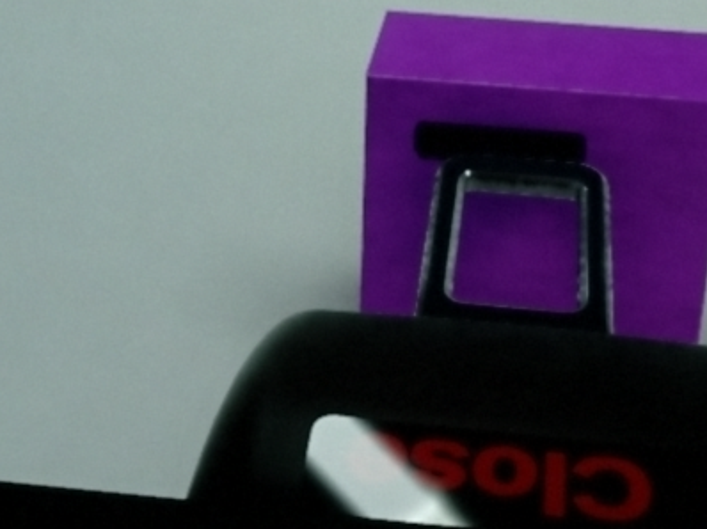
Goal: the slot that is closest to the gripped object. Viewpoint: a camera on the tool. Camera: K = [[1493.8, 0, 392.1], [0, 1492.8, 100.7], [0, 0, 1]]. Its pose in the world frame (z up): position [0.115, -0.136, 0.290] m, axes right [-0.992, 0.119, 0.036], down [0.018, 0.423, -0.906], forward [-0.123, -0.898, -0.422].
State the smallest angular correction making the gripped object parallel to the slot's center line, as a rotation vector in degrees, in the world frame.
[6, -1, 0]
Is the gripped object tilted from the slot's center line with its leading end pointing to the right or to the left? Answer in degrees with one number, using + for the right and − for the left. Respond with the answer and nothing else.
-1
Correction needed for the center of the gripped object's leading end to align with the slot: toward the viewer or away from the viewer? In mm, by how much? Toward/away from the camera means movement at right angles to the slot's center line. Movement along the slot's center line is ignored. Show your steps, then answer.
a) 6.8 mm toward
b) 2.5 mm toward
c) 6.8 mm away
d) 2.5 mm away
Leading end at (523,165), slot at (499,146)
Gap along the axis ≈ 18.2 mm
Pushed straight in, it lands at (528,101)
Its miss has a component of 47.6 px toward the viewer
Scale that way ≈ 6.95 px/mm
Offset = 47.6 / 6.95 = 6.8 mm
Answer: c
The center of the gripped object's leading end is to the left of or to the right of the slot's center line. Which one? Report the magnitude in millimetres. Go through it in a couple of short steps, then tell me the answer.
Leading end at (523,165), slot at (499,146)
Gap along the axis ≈ 18.2 mm
Pushed straight in, it lands at (528,101)
Its miss has a component of 24.2 px to the right
Scale that way ≈ 7.74 px/mm
Offset = 24.2 / 7.74 = 3.1 mm
Answer: right, 3.1 mm
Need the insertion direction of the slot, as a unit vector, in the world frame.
[-0.23, -0.97, 0.00]
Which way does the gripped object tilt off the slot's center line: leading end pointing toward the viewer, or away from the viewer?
toward
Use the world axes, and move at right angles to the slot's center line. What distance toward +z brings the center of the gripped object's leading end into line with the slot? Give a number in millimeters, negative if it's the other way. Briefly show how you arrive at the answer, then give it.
Move to the right ≈ -3.1 mm, along [-0.97, 0.23, -0.02]
Move away from the viewer ≈ 6.8 mm, along [0.02, 0.00, -1.00]
z: -3.1 × -0.02 + 6.8 × -1.0 = -6.7 mm
Answer: -6.7
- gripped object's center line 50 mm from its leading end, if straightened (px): (503,425)
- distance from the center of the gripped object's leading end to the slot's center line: 7.5 mm
